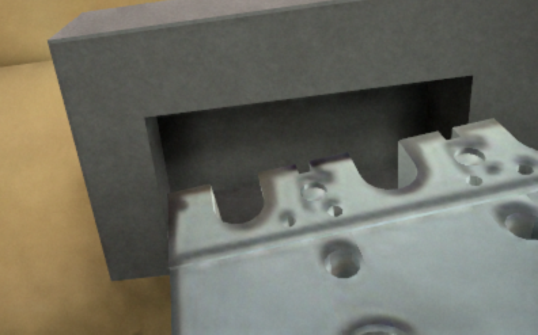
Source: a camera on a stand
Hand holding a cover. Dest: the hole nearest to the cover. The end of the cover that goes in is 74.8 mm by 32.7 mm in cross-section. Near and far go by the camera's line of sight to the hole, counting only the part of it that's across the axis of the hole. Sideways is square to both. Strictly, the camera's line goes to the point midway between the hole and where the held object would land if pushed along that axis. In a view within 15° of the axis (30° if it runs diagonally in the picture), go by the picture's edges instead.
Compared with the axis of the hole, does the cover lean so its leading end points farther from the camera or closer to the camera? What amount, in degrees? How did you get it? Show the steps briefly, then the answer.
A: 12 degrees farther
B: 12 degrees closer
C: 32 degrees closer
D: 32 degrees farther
Leading end at (375, 209)
20 mm back along its center line: (423, 300)
If it were straight, that would be at (422, 283)
The difference has a component of 19.0 px farther from the camera
At about 4.77 px/mm, that's 19.0 / 4.77 = 4.0 mm
Its tail end leans asin(4.0 / 20) = 12° that way, so its leading end points closer to the camera
So: B

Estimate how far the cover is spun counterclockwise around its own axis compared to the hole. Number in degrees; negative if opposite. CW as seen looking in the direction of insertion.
7

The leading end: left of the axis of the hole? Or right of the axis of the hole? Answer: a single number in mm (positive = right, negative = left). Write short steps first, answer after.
Leading end at (375, 209), hole at (308, 162)
Gap along the axis ≈ 27.5 mm
Pushed straight in, it lands at (334, 146)
Its miss has a component of 31.1 px right
Scale that way ≈ 4.05 px/mm
Offset = 31.1 / 4.05 = 7.7 mm
So: 7.7

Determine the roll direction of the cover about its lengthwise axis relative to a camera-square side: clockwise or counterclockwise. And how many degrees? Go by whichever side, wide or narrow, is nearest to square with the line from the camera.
16 degrees clockwise

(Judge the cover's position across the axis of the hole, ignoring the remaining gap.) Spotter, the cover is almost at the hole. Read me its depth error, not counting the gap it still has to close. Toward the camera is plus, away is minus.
+0.7 mm

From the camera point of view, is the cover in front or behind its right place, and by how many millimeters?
In front, 0.7 mm
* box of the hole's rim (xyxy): [144, 75, 473, 237]
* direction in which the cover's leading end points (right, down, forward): [-0.05, -0.56, 0.83]
